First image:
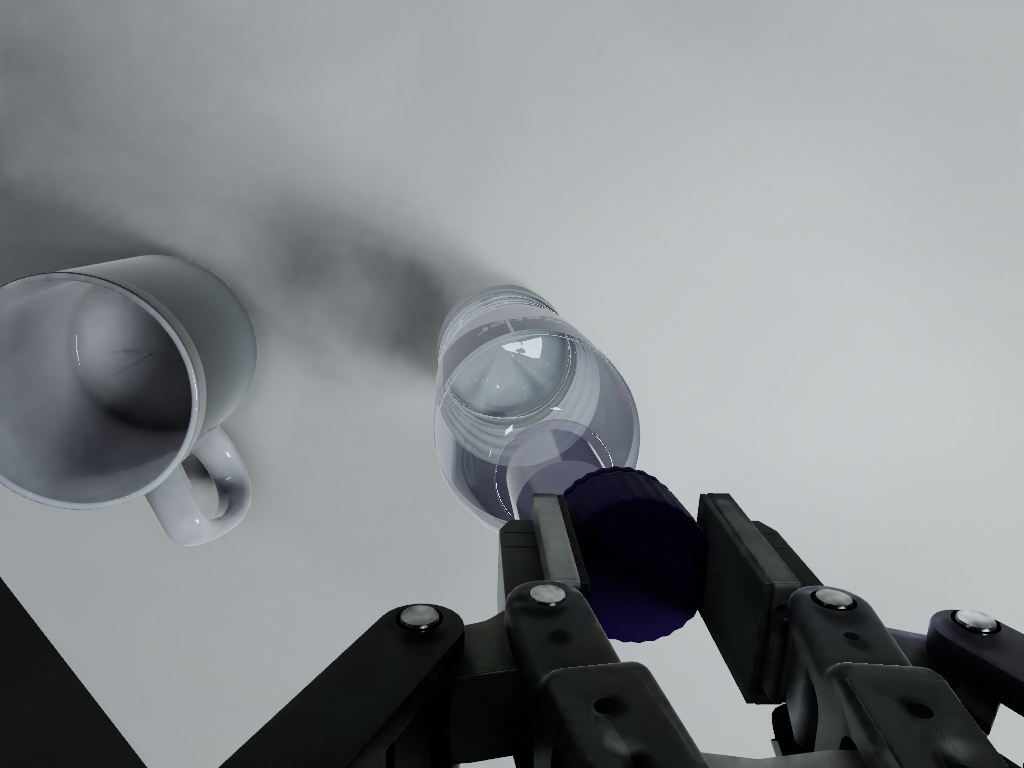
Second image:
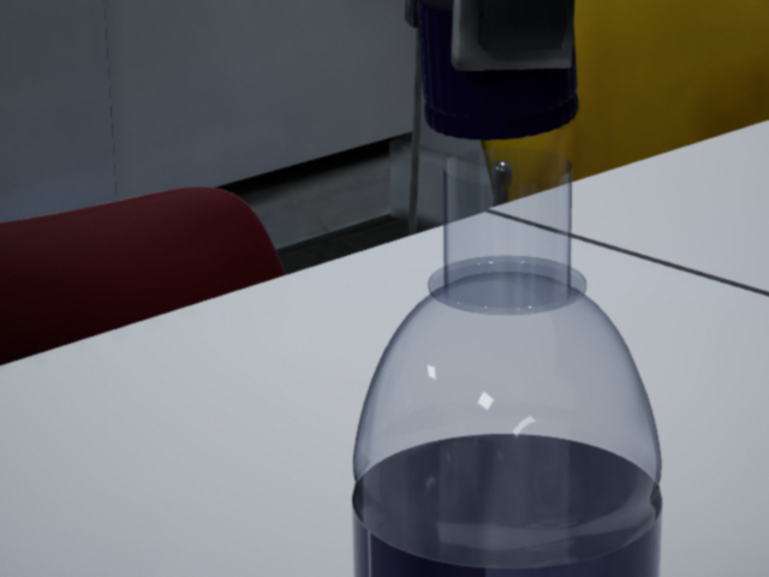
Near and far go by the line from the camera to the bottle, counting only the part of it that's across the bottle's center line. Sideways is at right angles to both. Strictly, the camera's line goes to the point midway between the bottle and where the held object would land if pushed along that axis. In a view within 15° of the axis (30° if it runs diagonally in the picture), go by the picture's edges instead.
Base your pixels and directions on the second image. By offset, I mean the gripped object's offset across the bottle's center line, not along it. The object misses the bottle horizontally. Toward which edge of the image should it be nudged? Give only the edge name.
right
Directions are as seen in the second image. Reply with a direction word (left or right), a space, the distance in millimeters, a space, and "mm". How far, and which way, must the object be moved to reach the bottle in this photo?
right 1 mm
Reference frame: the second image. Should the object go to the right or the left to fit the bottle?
It should go to the right.
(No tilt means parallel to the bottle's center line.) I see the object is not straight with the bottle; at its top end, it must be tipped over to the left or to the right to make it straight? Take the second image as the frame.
It must be tipped to the right.
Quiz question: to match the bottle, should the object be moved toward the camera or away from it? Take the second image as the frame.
Toward it
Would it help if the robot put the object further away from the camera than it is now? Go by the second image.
No
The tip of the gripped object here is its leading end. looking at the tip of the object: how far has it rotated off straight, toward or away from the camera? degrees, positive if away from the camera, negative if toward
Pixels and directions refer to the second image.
+2.7°
